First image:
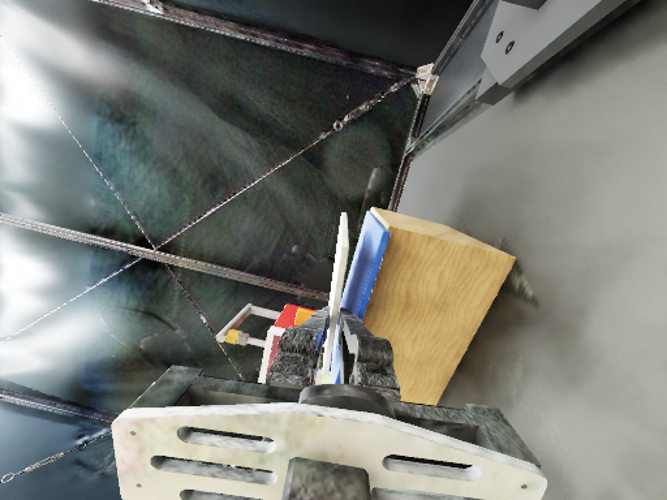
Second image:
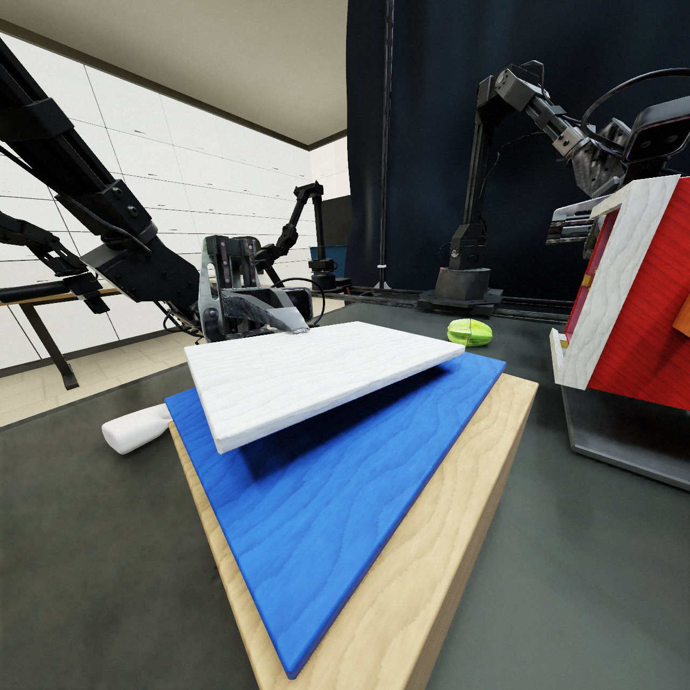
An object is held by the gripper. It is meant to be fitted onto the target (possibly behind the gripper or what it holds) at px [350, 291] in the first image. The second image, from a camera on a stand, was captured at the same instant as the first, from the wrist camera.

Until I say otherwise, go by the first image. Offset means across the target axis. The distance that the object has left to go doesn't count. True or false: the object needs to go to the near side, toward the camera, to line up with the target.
False
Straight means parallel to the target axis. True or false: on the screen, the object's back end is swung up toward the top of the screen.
False
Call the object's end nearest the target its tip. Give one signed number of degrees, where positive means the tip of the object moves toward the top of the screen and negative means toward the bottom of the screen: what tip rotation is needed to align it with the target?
-7
